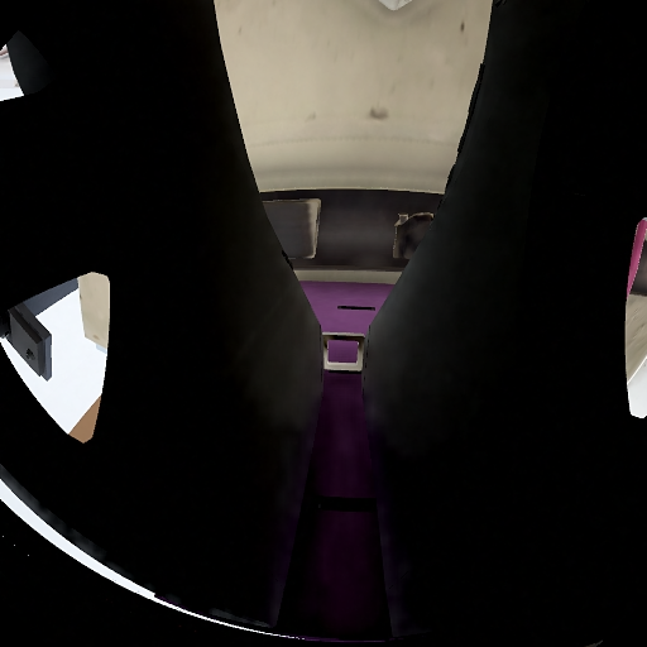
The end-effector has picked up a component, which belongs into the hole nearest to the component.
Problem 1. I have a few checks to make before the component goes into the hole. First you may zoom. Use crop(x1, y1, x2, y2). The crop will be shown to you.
crop(250, 310, 380, 440)
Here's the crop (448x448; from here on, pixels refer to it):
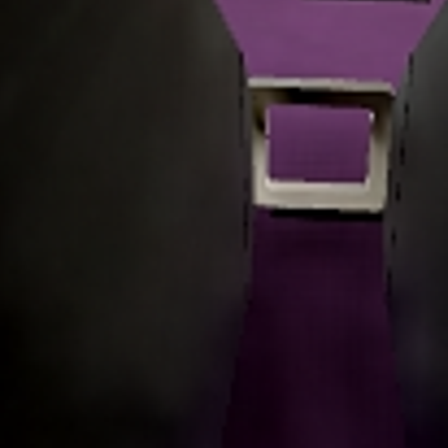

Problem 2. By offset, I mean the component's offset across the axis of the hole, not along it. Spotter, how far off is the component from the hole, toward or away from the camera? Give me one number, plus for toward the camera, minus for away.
+3.2 mm

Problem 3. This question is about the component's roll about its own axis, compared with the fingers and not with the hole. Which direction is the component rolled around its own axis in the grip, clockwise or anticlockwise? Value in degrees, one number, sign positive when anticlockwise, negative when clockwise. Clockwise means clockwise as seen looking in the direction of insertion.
-1

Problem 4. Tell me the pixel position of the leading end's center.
(316, 203)

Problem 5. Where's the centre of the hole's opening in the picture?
(365, 210)

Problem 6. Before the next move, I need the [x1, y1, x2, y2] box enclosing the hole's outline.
[290, 198, 439, 222]

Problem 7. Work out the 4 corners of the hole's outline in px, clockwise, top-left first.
(291, 198), (438, 204), (439, 222), (290, 216)

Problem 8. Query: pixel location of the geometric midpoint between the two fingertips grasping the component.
(319, 78)

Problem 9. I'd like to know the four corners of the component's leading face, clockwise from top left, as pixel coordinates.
(246, 195), (386, 201), (386, 211), (245, 205)

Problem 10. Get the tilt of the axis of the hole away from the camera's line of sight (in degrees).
52

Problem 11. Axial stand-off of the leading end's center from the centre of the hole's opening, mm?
3.1 mm

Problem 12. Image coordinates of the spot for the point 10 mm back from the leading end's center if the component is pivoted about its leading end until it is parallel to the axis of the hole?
(319, 117)

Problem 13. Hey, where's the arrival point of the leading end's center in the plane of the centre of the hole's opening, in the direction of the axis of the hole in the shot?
(315, 228)

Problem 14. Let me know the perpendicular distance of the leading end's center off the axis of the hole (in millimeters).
5.9
